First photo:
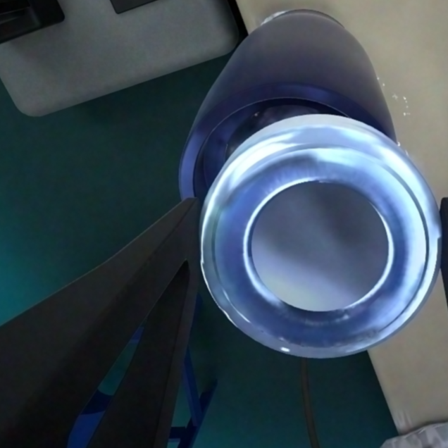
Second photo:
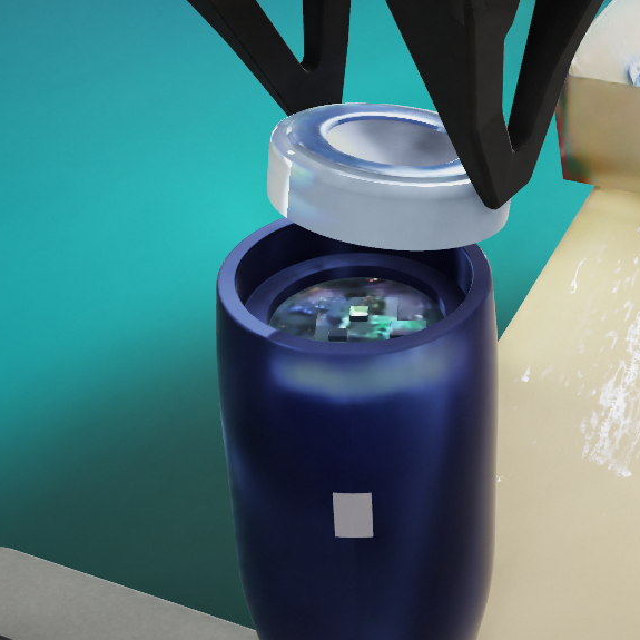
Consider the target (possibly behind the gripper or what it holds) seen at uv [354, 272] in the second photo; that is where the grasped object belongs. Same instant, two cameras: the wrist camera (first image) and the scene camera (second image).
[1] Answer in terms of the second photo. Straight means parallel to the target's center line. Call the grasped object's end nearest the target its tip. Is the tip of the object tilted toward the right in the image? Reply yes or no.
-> no

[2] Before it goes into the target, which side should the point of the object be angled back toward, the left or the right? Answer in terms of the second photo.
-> It should be angled back toward the right.

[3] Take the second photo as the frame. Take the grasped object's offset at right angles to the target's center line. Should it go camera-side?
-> No.

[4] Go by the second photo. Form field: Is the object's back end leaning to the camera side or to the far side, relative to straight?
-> The back end leans 7° to the far side.

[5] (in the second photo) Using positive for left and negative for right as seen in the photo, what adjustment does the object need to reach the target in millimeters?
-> +9 mm

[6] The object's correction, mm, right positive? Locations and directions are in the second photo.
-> -9 mm
